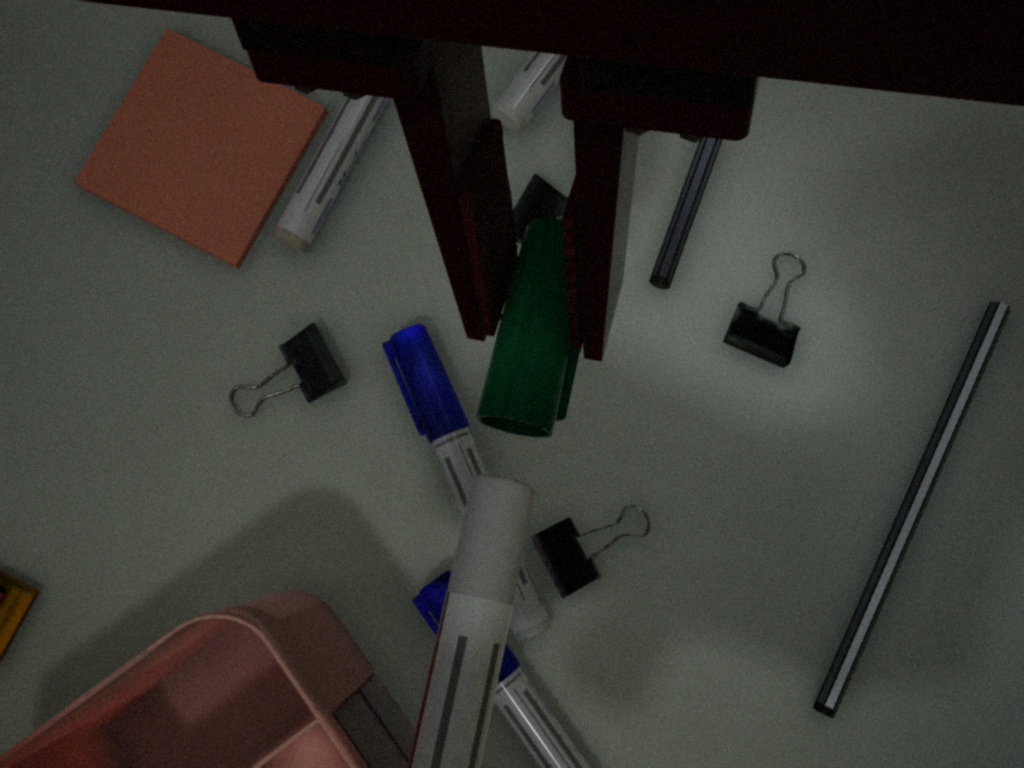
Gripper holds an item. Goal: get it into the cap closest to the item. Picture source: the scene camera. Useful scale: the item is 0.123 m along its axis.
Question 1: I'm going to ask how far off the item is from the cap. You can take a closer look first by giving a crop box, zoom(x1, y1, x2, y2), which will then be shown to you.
zoom(320, 330, 730, 740)
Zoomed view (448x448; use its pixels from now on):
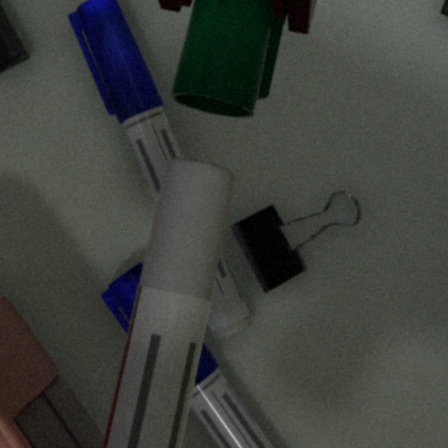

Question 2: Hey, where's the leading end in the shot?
(201, 165)

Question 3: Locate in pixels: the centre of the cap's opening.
(212, 105)

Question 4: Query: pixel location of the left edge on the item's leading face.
(166, 158)

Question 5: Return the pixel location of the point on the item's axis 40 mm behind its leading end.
(155, 383)

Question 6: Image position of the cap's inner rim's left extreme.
(174, 97)

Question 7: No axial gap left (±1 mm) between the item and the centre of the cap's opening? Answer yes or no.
No

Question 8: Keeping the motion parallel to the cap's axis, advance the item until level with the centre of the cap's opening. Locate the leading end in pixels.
(214, 108)

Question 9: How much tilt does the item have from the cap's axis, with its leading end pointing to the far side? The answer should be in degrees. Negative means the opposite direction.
0

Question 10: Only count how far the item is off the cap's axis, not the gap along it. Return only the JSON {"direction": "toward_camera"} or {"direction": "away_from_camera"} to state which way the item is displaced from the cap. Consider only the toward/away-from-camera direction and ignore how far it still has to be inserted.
{"direction": "away_from_camera"}

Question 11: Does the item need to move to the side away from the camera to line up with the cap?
No

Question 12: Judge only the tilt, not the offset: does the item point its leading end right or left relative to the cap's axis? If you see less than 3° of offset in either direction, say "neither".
neither
